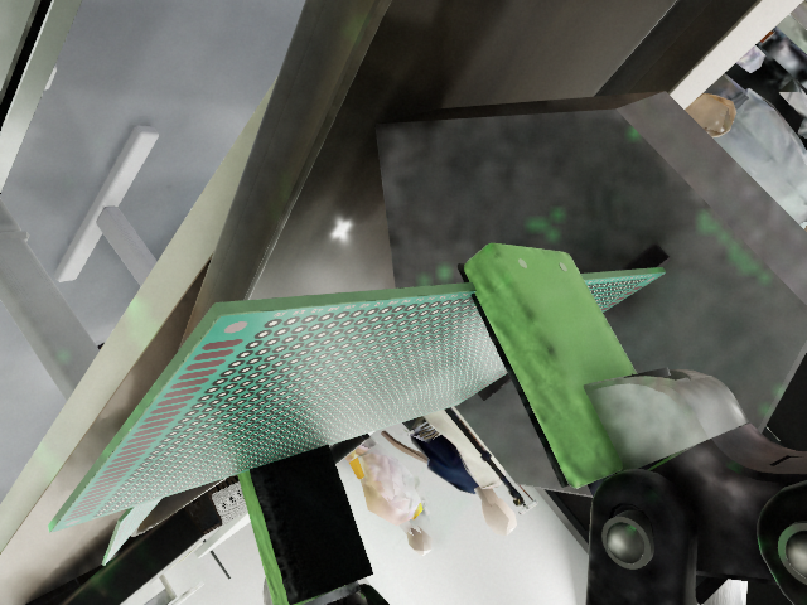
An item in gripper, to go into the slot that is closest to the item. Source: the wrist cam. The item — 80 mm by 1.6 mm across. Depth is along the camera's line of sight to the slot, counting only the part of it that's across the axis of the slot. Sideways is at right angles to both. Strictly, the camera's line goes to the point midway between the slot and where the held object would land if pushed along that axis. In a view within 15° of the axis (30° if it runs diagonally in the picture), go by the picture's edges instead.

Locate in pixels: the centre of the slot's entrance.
(555, 335)

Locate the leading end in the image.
(545, 345)

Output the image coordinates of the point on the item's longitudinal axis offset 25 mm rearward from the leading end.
(495, 358)

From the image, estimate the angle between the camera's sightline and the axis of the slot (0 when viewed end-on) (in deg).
38

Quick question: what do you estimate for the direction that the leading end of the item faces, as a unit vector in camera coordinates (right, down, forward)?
[0.69, -0.07, 0.72]

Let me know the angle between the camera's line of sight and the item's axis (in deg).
32

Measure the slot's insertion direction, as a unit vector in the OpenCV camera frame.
[0.65, -0.37, 0.67]

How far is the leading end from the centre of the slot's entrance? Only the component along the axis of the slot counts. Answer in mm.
6 mm

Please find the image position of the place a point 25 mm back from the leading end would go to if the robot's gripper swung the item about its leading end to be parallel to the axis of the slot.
(499, 385)

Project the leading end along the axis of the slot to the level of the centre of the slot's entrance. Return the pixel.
(555, 336)

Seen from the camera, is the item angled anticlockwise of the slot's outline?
No

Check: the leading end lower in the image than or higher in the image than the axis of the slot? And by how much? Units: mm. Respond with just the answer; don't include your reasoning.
1 mm lower

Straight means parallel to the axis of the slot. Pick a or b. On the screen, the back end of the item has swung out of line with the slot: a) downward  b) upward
b

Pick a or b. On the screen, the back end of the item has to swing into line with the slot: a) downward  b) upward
a
